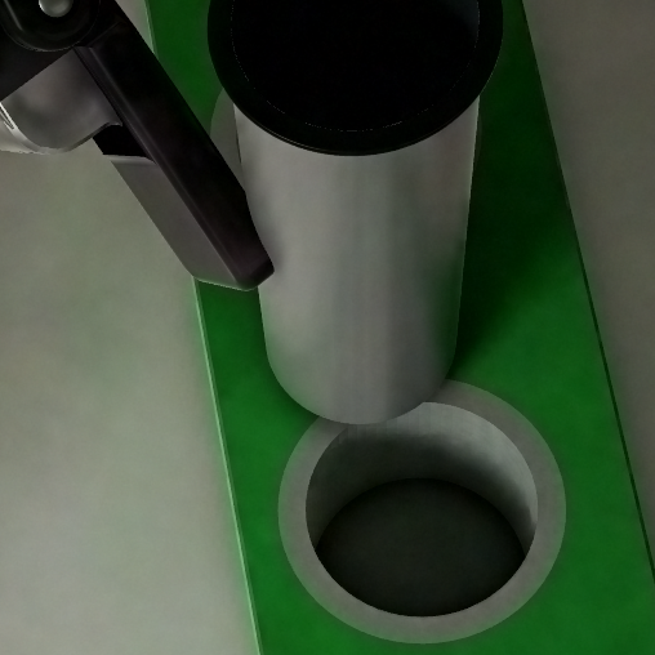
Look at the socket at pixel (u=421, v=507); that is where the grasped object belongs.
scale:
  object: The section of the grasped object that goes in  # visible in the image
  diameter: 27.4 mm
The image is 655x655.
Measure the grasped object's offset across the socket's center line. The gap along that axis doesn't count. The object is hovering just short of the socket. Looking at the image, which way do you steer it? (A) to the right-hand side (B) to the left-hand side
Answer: A

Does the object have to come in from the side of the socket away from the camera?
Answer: Yes

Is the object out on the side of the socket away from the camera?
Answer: Yes
